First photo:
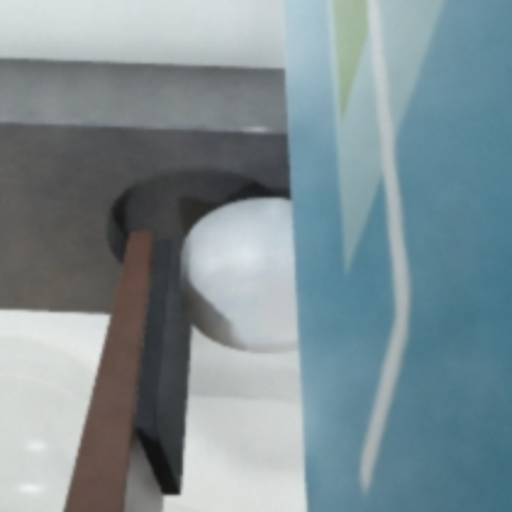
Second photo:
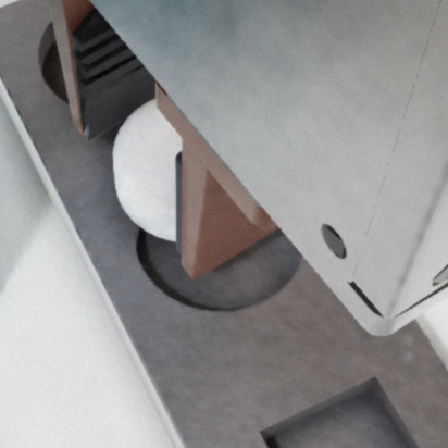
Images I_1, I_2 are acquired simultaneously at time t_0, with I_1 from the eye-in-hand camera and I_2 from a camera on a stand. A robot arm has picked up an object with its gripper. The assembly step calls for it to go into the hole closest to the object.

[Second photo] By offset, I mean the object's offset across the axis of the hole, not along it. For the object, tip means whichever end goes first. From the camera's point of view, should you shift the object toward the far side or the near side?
The near side
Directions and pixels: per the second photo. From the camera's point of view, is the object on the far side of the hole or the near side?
The far side
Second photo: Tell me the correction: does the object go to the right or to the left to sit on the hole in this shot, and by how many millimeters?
To the right, 6.6 millimeters
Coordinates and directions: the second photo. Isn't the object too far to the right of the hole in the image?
No
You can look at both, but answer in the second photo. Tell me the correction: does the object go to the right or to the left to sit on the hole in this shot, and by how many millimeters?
To the right, 6.6 millimeters
